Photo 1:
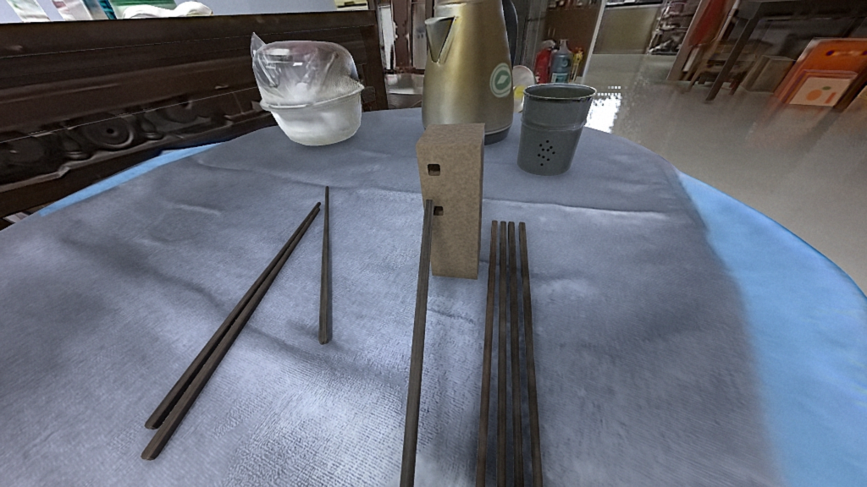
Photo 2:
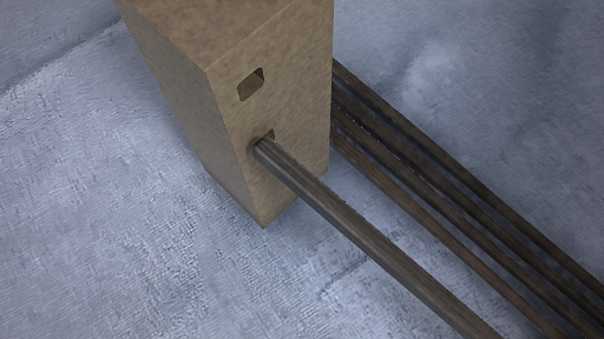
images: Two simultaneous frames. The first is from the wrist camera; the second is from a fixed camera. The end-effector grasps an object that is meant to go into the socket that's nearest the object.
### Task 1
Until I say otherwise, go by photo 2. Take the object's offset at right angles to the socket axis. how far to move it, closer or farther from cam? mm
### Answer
farther, 11 mm

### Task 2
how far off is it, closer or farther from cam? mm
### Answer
closer, 11 mm

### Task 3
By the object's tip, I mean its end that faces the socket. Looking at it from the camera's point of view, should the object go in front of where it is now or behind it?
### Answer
behind

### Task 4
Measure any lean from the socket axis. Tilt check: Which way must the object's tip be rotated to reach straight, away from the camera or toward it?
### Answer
The tip must be rotated 17° away from the camera.
